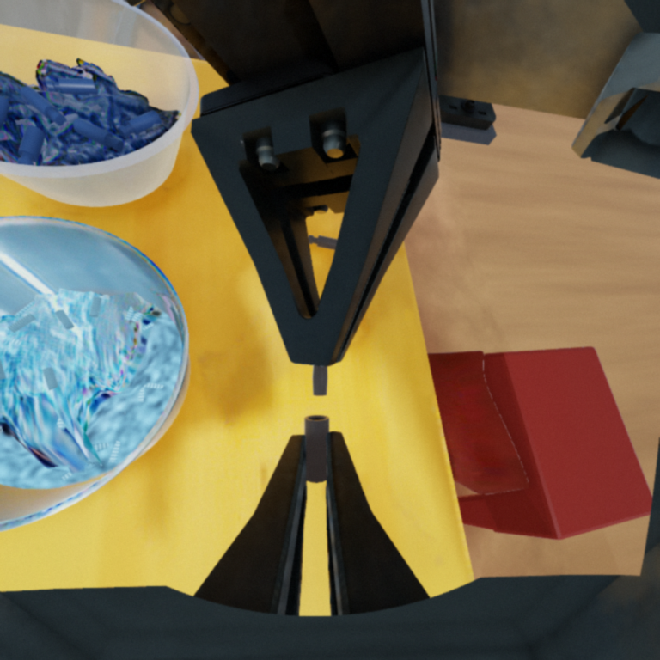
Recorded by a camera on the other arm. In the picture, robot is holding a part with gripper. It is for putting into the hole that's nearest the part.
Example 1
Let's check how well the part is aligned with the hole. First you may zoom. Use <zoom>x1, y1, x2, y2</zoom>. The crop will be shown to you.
<zoom>270, 350, 370, 450</zoom>
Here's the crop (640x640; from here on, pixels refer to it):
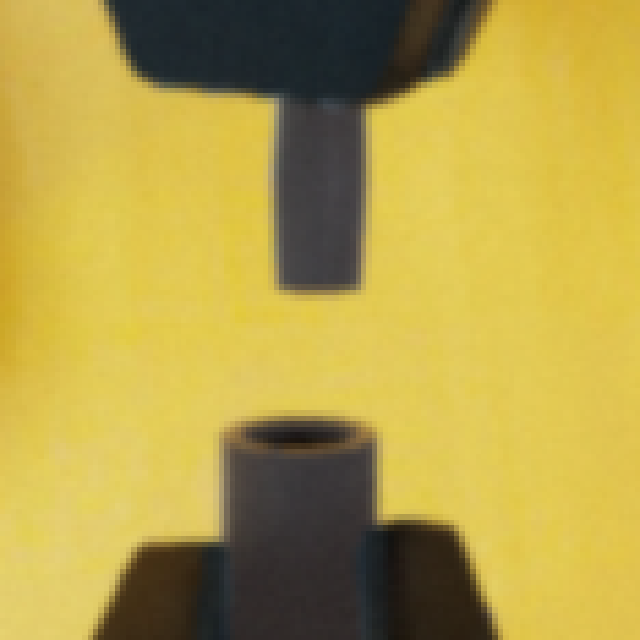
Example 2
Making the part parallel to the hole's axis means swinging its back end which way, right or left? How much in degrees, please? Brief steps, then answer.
Leading end at [319, 288]
10 mm back along its center line: [320, 96]
If it were straight, that would be at [322, 96]
The difference has a component of 2.4 px left
At about 18.92 px/mm, that's 2.4 / 18.92 = 0.1 mm
Its back end leans asin(0.1 / 10) = 1° that way, so its leading end points right
So: right, 1°
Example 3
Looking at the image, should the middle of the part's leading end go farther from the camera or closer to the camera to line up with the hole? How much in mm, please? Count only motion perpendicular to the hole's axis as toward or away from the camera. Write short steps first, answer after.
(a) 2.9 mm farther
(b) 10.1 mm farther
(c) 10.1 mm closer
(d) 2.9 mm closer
Leading end at [319, 288], hole at [298, 434]
Gap along the axis ≈ 8.2 mm
Pushed straight in, it lands at [315, 446]
Its miss has a component of 12.2 px closer to the camera
Scale that way ≈ 4.16 px/mm
Offset = 12.2 / 4.16 = 2.9 mm
So: a
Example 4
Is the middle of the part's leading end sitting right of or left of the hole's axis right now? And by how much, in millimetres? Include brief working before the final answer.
Leading end at [319, 288], hole at [298, 434]
Gap along the axis ≈ 8.2 mm
Pushed straight in, it lands at [315, 446]
Its miss has a component of 17.5 px right
Scale that way ≈ 18.9 px/mm
Offset = 17.5 / 18.9 = 0.9 mm
So: right, 0.9 mm
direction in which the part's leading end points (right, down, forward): [-0.01, 1.00, -0.07]
